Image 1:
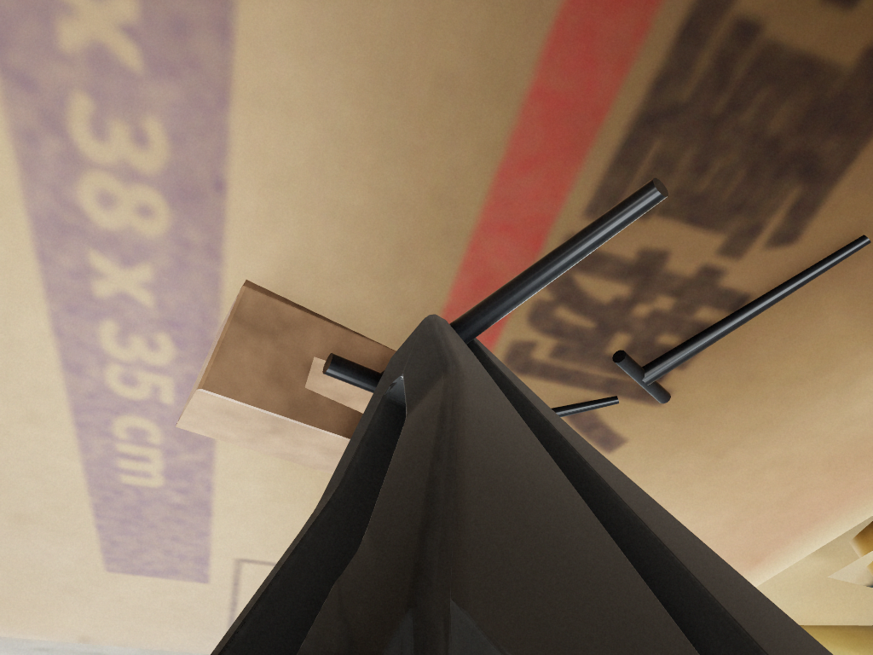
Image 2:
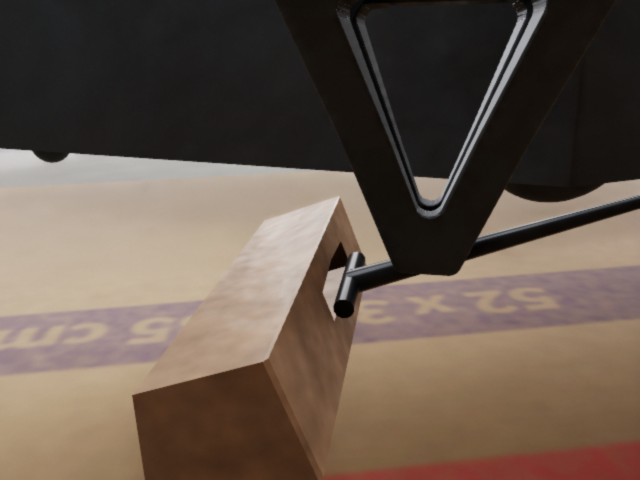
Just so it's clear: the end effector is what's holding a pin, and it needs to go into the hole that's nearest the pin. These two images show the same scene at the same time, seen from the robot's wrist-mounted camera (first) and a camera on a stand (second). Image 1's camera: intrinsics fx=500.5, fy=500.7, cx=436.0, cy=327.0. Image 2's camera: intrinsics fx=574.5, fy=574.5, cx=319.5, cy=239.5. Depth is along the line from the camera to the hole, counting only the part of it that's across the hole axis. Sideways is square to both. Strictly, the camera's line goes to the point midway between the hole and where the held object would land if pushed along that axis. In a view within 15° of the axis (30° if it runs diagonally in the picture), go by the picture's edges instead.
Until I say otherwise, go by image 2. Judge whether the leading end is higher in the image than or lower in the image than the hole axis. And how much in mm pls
2 mm lower
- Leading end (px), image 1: (380, 390)
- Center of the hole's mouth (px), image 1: (375, 397)
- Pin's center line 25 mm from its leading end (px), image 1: (442, 345)
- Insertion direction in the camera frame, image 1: [-0.54, 0.42, 0.73]
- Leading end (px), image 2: (341, 284)
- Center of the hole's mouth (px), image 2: (337, 277)
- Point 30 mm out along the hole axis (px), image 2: (456, 242)
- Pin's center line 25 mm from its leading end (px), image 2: (440, 257)
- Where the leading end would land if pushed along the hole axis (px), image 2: (340, 285)
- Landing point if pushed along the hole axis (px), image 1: (379, 390)

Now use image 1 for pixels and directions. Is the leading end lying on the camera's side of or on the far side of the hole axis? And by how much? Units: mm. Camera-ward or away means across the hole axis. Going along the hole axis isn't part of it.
2 mm to the far side

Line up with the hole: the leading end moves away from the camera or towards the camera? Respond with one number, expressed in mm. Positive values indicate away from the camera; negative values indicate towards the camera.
-2
